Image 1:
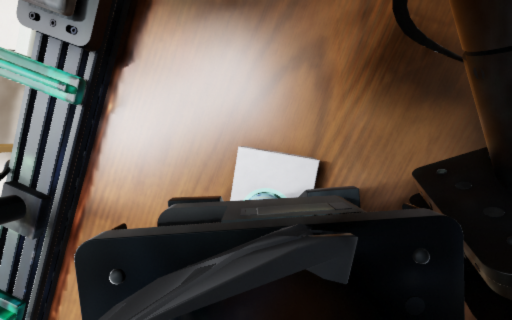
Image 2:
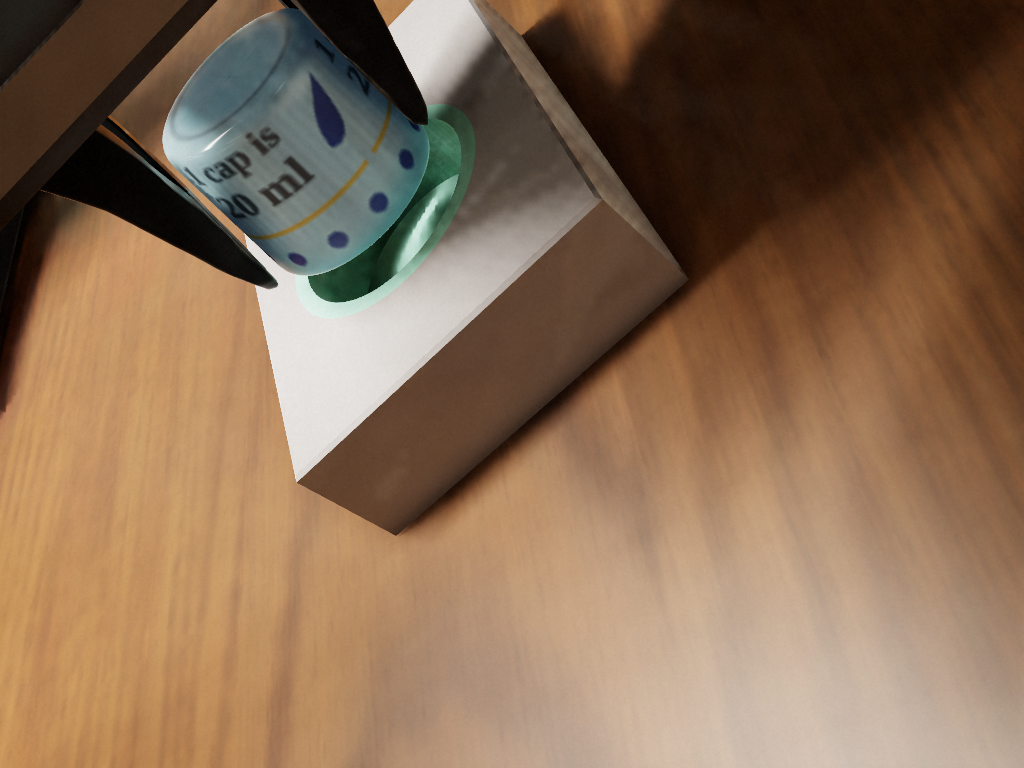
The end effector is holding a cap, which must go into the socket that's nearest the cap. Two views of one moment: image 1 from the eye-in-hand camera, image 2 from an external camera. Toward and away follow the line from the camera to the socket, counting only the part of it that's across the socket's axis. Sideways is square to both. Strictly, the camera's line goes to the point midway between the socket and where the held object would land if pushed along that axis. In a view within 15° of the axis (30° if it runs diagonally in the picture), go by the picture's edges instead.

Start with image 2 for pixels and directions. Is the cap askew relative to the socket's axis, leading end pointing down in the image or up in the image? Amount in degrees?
6° down

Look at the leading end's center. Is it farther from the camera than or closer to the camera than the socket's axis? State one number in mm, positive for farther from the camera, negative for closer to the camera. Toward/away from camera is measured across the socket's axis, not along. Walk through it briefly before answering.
Image 2: leading end at (354, 199), socket at (380, 208)
Image 1: leading end at (263, 213), socket at (266, 214)
Let g be the gap along the axis, d the offset away from image 2's camera, and s the offset downward in image 2
s ≈ 1.4 mm
In image 2 it looks 4.5 mm out along the axis: 0.88 g + 0.48 d = 4.5
In image 1 it looks 0.1 mm out along the axis: 0.36 g - 0.89 d + 0.28 s = 0.1
Solving: g = 4.0 mm, d = 2.0 mm
=> 2.0

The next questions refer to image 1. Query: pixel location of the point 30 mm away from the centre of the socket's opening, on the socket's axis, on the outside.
(263, 230)

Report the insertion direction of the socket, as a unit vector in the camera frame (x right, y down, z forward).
[0.12, -0.10, 0.99]

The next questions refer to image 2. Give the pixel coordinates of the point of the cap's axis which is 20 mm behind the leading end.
(273, 121)

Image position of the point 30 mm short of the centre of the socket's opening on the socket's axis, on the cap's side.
(245, 104)

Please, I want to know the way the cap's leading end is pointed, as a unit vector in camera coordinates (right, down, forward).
[0.57, 0.53, 0.63]

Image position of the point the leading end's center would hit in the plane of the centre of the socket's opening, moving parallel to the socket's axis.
(371, 212)

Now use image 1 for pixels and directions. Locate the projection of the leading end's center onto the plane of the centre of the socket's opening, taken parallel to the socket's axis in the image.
(264, 212)

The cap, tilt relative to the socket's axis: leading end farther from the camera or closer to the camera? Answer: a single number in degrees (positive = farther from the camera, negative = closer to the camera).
1

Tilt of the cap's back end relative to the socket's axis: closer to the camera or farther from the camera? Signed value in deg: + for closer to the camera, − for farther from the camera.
1
